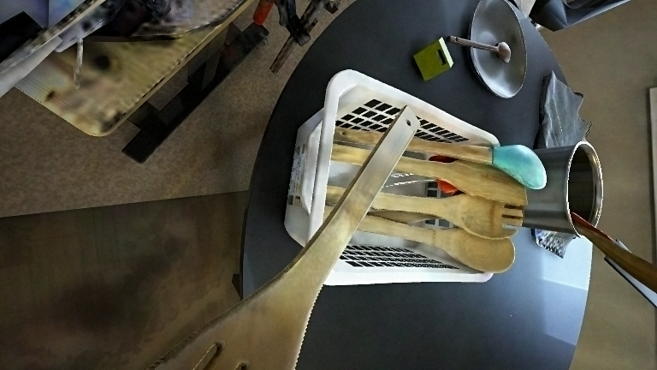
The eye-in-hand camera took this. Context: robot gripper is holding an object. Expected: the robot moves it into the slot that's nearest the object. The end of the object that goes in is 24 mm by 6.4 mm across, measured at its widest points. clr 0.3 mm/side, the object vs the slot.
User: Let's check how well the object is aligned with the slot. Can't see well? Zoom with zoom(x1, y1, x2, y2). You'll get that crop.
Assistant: zoom(350, 10, 500, 160)
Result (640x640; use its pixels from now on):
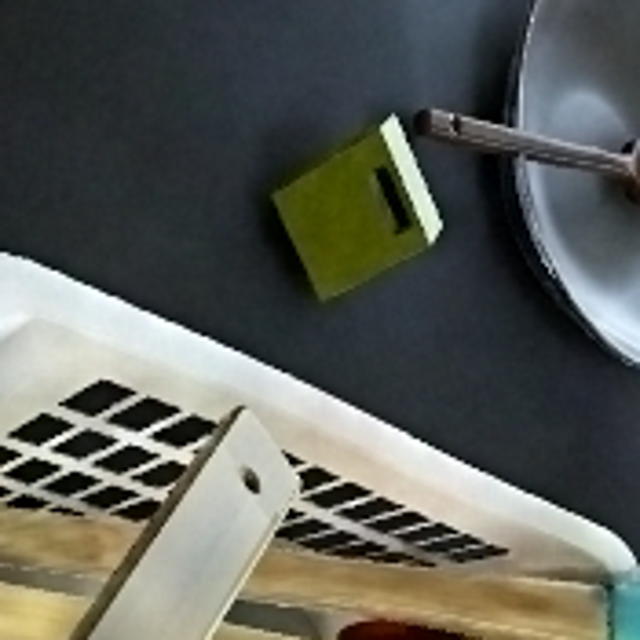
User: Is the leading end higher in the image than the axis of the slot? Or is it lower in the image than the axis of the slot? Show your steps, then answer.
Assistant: Leading end at (265, 448), slot at (389, 201)
Gap along the axis ≈ 223.8 mm
Pushed straight in, it lands at (411, 221)
Its miss has a component of 18.3 px down in the image
Scale that way ≈ 3.08 px/mm
Offset = 18.3 / 3.08 = 5.9 mm
=> Lower
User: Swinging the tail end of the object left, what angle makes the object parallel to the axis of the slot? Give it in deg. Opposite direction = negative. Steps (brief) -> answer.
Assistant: Leading end at (265, 448)
50 mm back along its center line: (189, 557)
If it were straight, that would be at (204, 544)
The difference has a component of 12.8 px left
At about 5.21 px/mm, that's 12.8 / 5.21 = 2.5 mm
Its tail end leans asin(2.5 / 50) = 3° that way, so its leading end points right
=> -3
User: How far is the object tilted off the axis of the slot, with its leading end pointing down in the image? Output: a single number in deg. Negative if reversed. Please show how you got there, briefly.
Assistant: Leading end at (265, 448)
50 mm back along its center line: (189, 557)
If it were straight, that would be at (204, 544)
The difference has a component of 15.8 px down in the image
At about 4.69 px/mm, that's 15.8 / 4.69 = 3.4 mm
Its tail end leans asin(3.4 / 50) = 4° that way, so its leading end points up in the image
=> -4
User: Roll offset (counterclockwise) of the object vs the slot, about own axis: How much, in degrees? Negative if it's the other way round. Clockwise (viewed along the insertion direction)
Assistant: 8
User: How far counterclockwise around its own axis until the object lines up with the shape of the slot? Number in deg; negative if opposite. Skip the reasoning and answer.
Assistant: -8
